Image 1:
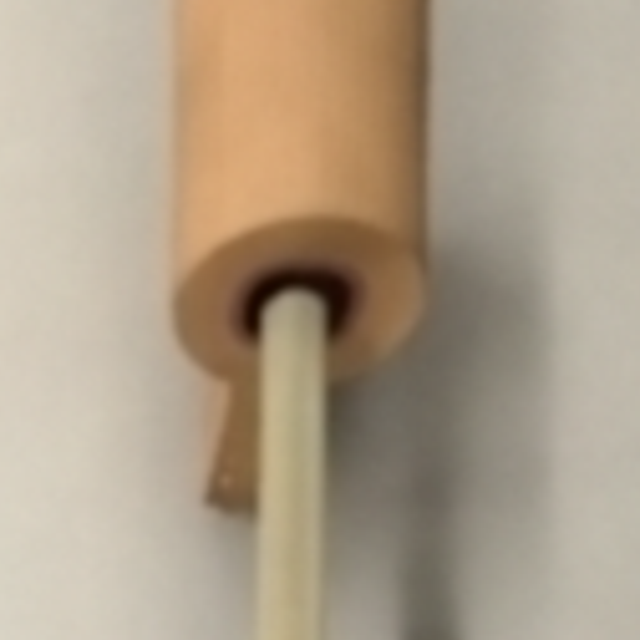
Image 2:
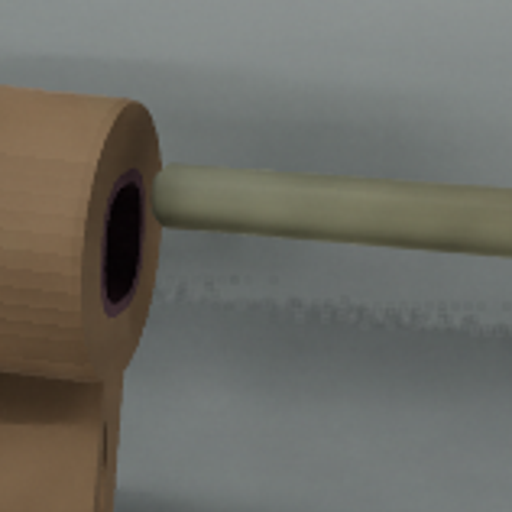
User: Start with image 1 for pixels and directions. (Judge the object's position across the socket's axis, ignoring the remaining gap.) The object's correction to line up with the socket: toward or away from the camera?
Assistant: Away

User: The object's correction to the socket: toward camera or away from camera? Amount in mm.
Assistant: Away from camera, 3.4 mm.

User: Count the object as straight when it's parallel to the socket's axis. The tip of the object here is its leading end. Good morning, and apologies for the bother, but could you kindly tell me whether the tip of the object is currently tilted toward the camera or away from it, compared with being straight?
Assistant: Away

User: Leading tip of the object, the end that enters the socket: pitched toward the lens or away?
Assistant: Away

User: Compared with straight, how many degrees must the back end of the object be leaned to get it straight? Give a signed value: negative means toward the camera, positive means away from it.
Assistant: +2°
